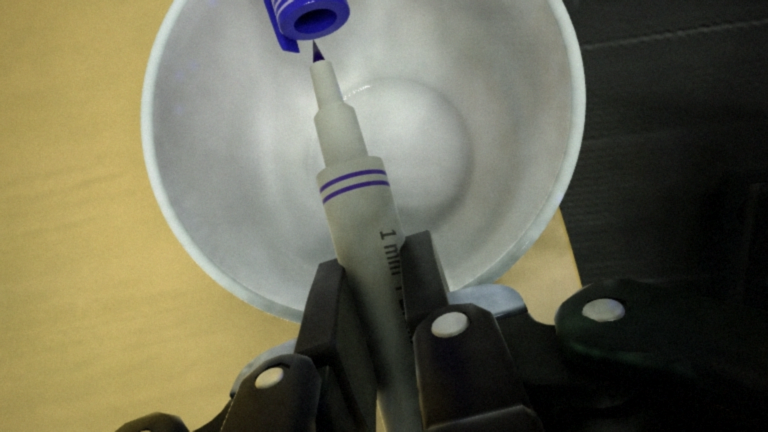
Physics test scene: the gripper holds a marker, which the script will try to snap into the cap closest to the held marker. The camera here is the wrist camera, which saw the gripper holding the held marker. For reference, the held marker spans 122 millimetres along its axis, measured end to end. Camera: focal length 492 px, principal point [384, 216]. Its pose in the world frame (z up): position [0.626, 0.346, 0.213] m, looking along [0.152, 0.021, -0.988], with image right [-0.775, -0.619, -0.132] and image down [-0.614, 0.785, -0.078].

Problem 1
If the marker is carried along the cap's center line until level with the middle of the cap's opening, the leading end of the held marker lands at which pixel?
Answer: [307, 20]

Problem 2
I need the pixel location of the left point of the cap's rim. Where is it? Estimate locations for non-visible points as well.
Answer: [294, 27]

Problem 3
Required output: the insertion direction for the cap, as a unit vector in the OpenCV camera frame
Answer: [-0.29, -0.95, 0.09]

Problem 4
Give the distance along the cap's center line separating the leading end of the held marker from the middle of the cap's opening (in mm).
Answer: 5 mm

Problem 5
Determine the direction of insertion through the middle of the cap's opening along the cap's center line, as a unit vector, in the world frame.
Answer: [0.83, -0.56, 0.02]

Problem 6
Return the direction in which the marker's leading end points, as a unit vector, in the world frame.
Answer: [0.82, -0.57, -0.09]

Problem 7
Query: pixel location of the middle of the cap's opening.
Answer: [315, 21]

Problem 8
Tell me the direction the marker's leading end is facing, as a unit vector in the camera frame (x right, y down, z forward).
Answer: [-0.27, -0.94, 0.20]

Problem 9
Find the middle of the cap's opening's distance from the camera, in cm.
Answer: 13.3 cm

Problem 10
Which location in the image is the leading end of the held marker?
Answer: [312, 37]

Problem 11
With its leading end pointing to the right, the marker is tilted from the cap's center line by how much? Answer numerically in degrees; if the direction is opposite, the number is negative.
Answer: 1.1

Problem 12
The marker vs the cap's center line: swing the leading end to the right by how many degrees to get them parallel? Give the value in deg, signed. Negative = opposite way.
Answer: -1.1

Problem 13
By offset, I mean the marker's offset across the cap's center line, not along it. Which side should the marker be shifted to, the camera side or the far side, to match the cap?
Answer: The far side, 2 mm.

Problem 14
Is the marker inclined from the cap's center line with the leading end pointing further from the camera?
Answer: Yes

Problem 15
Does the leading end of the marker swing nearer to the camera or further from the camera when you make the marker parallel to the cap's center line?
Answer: Nearer

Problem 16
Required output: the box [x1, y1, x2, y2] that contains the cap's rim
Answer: [294, 8, 336, 33]

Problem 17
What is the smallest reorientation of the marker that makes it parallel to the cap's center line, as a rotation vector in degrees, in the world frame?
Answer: [-3, -5, 0]

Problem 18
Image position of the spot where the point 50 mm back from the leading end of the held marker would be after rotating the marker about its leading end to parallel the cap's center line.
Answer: [372, 233]

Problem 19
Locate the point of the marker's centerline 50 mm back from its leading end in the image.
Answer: [367, 231]
